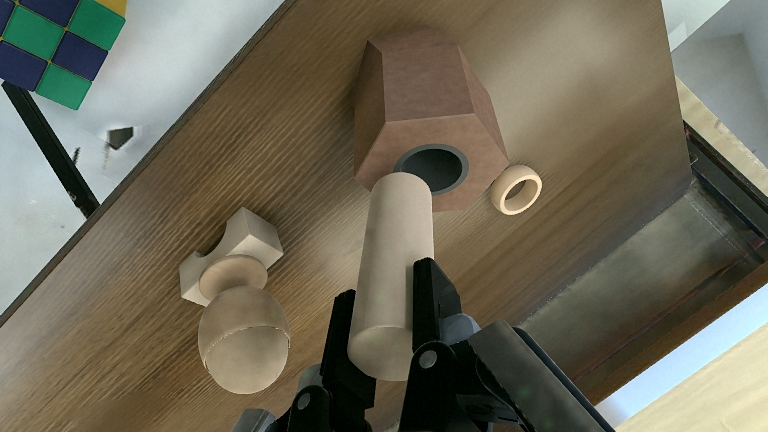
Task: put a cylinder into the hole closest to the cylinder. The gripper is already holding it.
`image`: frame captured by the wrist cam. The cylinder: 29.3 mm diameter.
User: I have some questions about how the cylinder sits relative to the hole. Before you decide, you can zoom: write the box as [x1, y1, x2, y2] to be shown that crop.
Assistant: [200, 12, 620, 432]
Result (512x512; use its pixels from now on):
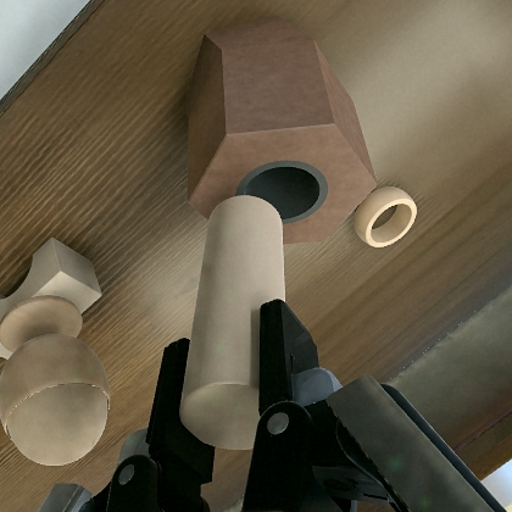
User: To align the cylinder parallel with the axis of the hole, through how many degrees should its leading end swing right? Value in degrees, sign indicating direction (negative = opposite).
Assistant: -3.5
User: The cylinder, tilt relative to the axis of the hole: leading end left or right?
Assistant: Right
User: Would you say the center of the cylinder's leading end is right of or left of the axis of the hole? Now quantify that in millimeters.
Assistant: Left, 16.0 mm
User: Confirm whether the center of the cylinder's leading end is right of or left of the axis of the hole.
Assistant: Left
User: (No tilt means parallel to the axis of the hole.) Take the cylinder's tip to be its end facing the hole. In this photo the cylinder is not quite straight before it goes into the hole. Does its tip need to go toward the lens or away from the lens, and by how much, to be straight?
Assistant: Toward the lens, 15.4°
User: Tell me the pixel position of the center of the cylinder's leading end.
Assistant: (245, 225)
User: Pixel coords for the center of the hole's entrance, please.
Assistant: (281, 194)
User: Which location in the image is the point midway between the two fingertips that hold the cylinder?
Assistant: (237, 339)
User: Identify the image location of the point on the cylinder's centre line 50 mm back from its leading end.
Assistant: (240, 313)
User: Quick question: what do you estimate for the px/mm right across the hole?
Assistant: 2.4
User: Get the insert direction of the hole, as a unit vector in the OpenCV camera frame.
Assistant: [-0.03, -0.79, 0.61]
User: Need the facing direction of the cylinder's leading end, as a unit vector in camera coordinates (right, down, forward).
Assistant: [0.06, -0.60, 0.79]
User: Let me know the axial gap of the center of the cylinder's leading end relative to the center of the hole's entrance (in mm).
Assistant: 15.2 mm
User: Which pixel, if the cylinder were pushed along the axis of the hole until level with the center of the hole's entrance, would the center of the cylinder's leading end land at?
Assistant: (243, 197)
